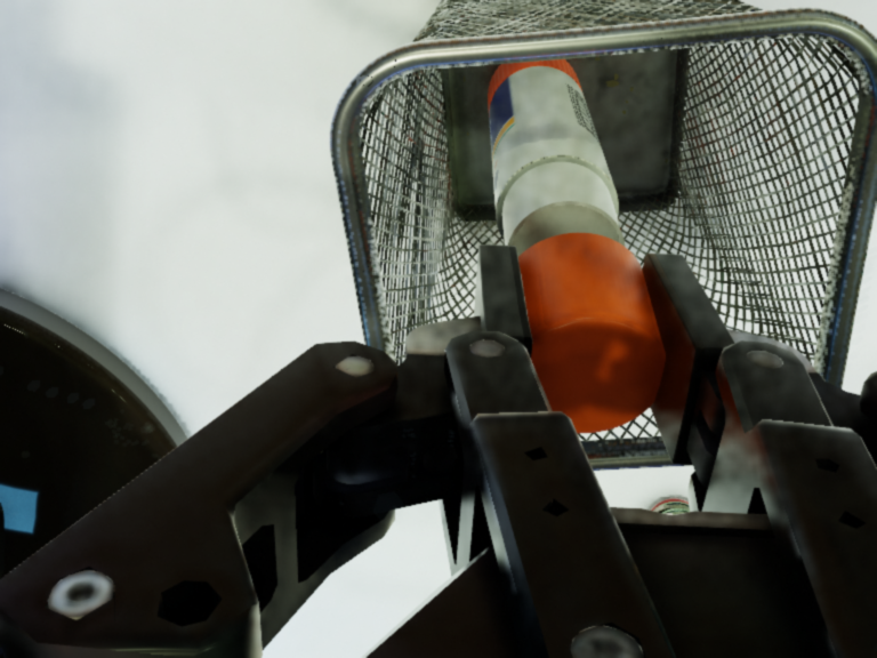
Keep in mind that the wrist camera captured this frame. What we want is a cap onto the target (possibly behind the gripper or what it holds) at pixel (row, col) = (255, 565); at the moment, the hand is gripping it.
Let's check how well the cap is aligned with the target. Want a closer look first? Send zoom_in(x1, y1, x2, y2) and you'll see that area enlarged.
zoom_in(400, 90, 730, 420)
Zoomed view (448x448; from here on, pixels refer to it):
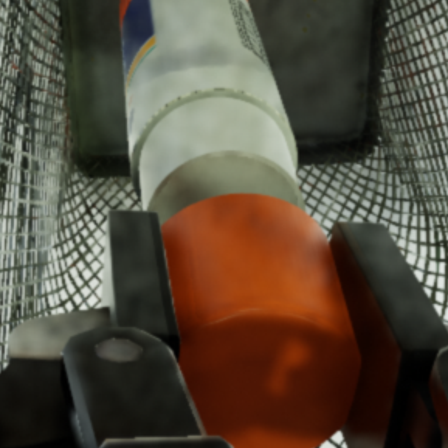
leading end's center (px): (234, 274)
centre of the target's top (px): (225, 223)
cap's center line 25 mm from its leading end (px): (255, 392)
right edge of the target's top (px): (306, 207)
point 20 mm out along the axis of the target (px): (239, 295)
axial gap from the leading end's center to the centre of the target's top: 11.8 mm
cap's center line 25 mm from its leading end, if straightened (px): (255, 378)
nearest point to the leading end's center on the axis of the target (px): (233, 264)
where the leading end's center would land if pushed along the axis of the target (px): (226, 233)
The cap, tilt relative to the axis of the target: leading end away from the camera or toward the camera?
toward
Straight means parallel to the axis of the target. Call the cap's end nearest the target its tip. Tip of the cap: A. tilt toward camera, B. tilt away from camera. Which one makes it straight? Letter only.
B
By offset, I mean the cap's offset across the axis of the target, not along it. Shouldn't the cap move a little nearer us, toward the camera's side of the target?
Yes
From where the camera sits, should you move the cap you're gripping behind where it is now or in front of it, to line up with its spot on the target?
In front
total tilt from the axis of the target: 5 degrees
